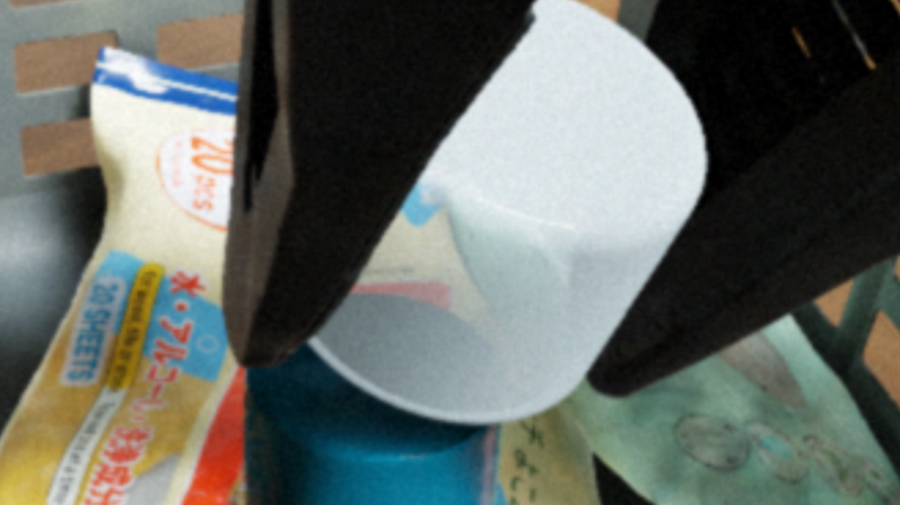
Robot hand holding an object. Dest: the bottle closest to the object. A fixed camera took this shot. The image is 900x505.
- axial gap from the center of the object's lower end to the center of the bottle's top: 9 mm
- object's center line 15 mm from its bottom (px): (486, 185)
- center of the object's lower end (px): (432, 289)
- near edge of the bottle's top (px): (368, 453)
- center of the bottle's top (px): (375, 364)
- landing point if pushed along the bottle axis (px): (426, 362)

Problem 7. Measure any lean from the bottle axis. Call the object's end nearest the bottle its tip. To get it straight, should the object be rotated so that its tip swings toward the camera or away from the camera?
Toward the camera

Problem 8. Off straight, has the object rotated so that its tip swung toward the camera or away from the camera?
Away from the camera
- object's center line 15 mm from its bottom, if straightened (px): (441, 162)

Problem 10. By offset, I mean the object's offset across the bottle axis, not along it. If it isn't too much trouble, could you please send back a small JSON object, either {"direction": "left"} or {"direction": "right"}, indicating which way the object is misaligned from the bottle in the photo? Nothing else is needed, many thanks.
{"direction": "right"}

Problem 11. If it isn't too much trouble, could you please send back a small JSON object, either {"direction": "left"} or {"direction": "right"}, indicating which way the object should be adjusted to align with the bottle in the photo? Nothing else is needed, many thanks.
{"direction": "left"}
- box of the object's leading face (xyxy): [268, 166, 592, 428]
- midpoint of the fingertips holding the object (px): (441, 339)
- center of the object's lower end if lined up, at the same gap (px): (378, 292)
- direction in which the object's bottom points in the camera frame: [-0.23, 0.68, 0.69]

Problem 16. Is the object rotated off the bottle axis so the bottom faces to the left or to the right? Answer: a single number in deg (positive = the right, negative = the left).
-16.1

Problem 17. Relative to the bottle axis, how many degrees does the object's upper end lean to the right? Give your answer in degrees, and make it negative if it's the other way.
16.1

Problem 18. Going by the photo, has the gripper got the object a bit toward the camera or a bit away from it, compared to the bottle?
A bit away from the camera, 1 mm.

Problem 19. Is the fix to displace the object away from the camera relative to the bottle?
No
